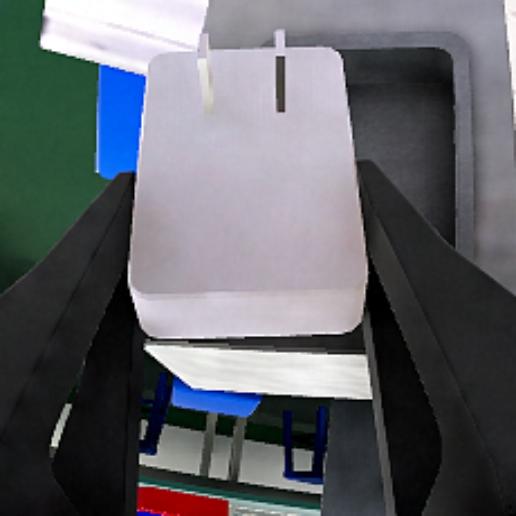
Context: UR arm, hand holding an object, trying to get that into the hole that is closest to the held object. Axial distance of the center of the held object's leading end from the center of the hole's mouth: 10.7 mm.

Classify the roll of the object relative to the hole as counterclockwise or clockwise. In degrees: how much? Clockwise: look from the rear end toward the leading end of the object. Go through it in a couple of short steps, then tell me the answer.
Across its leading end, its midline runs from [147, 207] to [351, 200]
Matched to the hole, that would run from [149, 194] to [351, 213]
So it's rolled about 9° counterclockwise
Answer: Counterclockwise, 9°
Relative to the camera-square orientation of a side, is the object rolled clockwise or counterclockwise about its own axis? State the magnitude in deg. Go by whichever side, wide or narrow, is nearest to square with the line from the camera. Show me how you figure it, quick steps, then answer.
Across its leading end, its midline runs from [147, 207] to [351, 200]
Square to the camera, that would run from [147, 210] to [350, 197]
So it's rolled about 2° clockwise
Answer: Clockwise, 2°
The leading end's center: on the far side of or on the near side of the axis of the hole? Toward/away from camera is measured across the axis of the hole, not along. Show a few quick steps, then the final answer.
Leading end at [248, 203], hole at [353, 157]
Gap along the axis ≈ 10.7 mm
Pushed straight in, it lands at [261, 229]
Its miss has a component of 38.1 px to the near side
Scale that way ≈ 4.3 px/mm
Offset = 38.1 / 4.3 = 8.9 mm
Answer: Near side
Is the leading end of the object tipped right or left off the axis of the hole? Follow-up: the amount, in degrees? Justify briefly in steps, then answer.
Leading end at [248, 203]
20 mm back along its center line: [244, 133]
If it were straight, that would be at [219, 144]
The difference has a component of 26.9 px right
At about 6.17 px/mm, that's 26.9 / 6.17 = 4.4 mm
Its rear end leans asin(4.4 / 20) = 13° that way, so its leading end points left
Answer: Left, 13°
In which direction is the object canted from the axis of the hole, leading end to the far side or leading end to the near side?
Near side
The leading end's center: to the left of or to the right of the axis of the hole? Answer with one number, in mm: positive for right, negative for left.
-22.0
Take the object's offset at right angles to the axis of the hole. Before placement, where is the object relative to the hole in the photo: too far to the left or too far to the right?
It's too far to the left.
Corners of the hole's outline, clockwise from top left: [270, 52], [453, 46], [455, 292], [236, 287]
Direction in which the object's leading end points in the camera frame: [0.02, 0.53, 0.85]
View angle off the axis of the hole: 33°
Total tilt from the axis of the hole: 13°
